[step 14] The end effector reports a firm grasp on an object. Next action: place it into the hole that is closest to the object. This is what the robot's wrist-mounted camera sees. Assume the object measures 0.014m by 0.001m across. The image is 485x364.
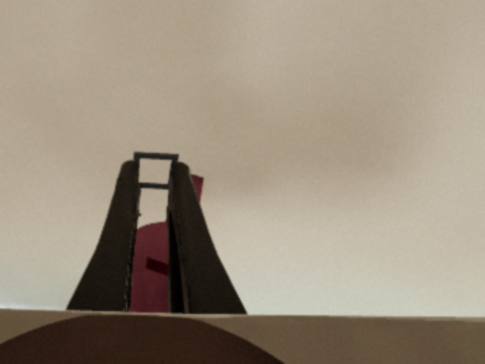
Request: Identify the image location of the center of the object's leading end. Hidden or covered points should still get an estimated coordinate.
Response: x=152, y=187

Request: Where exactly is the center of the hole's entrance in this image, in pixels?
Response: x=167, y=269

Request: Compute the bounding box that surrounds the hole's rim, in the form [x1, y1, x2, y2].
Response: [143, 257, 190, 283]

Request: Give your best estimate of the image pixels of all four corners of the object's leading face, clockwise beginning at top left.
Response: x=132, y=185, x=173, y=187, x=173, y=189, x=132, y=187

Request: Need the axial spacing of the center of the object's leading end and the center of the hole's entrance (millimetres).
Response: 35 mm

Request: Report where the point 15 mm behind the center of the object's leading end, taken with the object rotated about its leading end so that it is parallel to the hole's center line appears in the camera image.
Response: x=155, y=158

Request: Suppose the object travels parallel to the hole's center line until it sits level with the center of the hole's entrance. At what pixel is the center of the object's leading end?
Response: x=147, y=241

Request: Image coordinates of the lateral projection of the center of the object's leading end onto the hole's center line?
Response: x=176, y=217

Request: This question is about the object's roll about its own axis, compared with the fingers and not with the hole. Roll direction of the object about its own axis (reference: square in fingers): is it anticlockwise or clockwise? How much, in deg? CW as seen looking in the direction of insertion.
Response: clockwise, 1 degree

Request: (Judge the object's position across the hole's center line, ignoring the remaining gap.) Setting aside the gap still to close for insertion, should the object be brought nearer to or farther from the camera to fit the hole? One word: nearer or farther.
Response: nearer

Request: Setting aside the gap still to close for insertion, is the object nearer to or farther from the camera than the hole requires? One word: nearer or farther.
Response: farther

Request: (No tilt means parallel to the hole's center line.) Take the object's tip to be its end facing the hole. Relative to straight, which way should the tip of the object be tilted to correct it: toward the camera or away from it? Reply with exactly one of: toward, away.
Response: toward

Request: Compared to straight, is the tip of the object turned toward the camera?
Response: No

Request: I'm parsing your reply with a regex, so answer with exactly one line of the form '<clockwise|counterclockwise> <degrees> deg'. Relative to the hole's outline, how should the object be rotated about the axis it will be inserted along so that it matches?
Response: clockwise 17 deg
